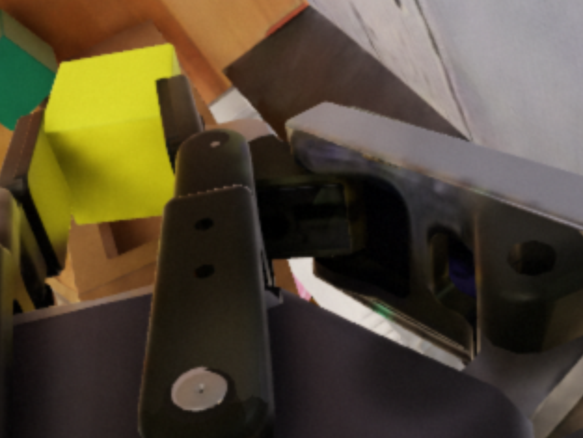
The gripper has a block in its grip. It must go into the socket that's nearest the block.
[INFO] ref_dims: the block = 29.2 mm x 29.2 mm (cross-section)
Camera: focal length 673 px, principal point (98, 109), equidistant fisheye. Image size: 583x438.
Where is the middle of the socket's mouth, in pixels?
(151, 194)
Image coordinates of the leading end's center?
(139, 179)
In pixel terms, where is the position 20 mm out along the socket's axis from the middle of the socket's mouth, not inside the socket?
(125, 143)
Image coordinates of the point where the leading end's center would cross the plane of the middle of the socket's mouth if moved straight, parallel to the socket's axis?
(163, 227)
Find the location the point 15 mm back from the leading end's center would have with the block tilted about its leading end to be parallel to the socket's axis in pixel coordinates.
(116, 135)
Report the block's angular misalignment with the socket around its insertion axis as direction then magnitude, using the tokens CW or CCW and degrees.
CW 18
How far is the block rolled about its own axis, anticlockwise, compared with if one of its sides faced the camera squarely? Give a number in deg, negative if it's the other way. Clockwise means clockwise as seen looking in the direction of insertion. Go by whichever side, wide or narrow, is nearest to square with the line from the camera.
-16
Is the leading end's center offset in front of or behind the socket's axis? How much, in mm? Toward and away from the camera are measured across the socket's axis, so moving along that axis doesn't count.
14.4 mm in front
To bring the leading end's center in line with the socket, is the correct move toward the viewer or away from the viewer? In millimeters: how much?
14.4 mm away
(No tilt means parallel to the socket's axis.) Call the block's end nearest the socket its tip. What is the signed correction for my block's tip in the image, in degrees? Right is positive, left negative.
7°
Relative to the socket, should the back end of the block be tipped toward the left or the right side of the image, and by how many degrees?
Toward the left side, 7 degrees
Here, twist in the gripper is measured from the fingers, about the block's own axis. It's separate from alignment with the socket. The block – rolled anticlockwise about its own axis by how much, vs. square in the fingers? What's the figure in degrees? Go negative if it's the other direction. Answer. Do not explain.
-10
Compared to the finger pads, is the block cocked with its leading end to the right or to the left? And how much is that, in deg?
1 degree left
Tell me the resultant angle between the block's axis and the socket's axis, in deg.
7
